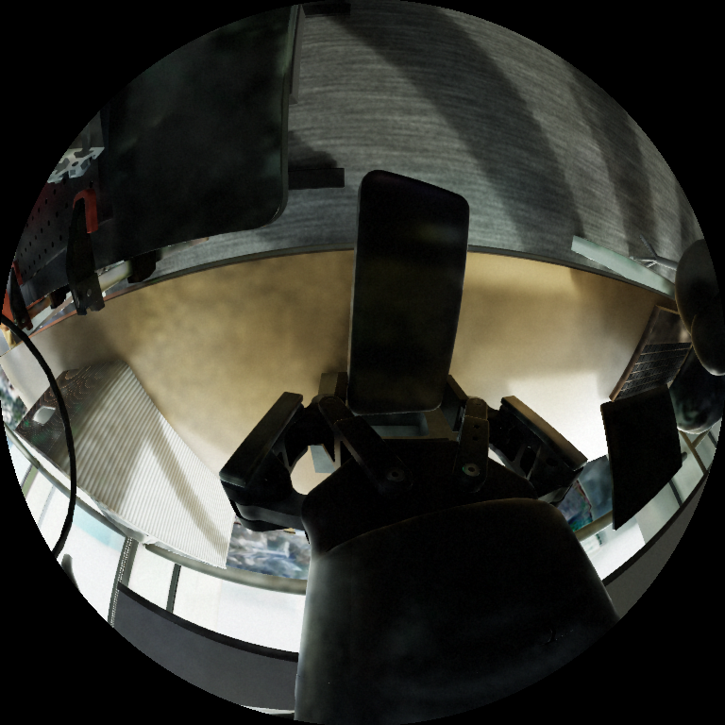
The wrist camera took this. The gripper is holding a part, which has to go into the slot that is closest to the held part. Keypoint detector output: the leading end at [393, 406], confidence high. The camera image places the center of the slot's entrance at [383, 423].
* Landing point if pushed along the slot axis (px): [389, 425]

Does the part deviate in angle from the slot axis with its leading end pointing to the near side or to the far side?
Near side

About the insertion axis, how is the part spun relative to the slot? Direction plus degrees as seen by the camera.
CCW 5°
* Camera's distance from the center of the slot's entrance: 18.8 cm

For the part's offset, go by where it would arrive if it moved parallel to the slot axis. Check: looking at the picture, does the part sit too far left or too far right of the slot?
Too far right
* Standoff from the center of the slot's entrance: 2.06 cm

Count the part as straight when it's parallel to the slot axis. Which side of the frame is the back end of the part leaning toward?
Left
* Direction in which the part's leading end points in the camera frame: [-0.05, 0.89, 0.44]
